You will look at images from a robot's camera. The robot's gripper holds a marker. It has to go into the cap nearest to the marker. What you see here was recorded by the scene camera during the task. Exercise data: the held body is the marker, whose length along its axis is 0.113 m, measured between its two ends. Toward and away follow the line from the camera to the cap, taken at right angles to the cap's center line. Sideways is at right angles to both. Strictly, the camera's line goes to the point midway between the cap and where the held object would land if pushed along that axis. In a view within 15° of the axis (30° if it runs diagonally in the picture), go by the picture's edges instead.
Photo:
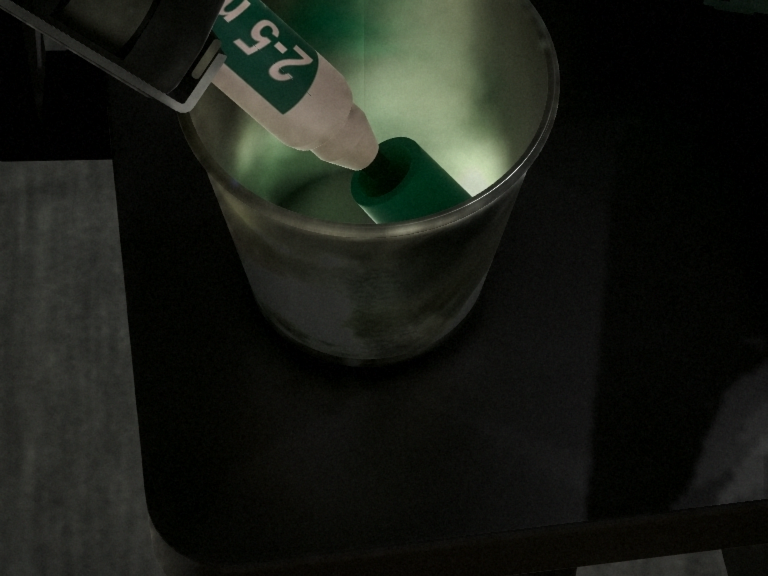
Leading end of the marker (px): (385, 171)
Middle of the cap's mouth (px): (384, 170)
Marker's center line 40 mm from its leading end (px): (250, 51)
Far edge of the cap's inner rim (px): (371, 156)
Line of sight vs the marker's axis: 55°
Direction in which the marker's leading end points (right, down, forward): [0.61, 0.51, 0.60]
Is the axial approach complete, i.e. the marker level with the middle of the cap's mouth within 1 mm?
No
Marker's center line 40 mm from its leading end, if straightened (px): (262, 45)
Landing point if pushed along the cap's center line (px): (396, 183)
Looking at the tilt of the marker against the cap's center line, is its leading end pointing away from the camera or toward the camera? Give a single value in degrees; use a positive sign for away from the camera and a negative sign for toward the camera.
-2
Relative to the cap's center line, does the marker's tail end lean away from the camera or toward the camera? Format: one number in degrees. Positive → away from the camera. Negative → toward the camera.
+2
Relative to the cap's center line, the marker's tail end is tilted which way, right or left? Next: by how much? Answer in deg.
Left, 3°
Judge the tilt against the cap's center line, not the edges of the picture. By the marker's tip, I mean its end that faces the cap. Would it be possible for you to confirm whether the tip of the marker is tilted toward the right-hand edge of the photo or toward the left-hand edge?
It is tilted toward the right-hand edge.
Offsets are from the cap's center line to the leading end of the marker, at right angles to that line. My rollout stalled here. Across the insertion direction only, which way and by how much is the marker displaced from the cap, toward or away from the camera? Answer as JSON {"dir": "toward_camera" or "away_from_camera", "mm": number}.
{"dir": "toward_camera", "mm": 5}
